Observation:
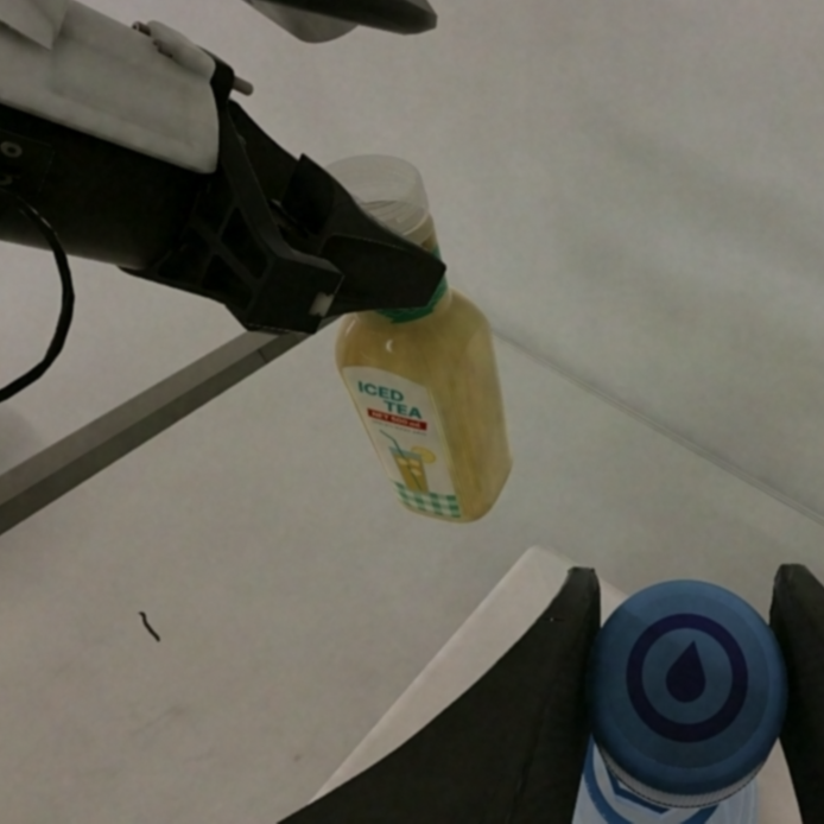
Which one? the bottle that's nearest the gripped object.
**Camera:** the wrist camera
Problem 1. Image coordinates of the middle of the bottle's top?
[659, 740]
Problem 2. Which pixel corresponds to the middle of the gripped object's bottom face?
[683, 697]
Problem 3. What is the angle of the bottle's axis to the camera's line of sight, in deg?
11.3 degrees
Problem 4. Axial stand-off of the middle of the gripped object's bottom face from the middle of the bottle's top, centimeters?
Can't tell exactly from nearly end-on: about 3.00 to 4.60 cm. A side view would help.
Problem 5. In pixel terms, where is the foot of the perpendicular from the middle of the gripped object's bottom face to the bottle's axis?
[666, 696]
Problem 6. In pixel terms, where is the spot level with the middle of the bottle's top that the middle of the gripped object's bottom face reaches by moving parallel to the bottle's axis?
[673, 740]
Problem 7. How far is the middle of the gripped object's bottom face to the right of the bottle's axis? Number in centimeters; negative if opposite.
0.29
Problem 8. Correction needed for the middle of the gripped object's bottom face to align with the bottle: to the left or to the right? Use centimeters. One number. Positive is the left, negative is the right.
0.29
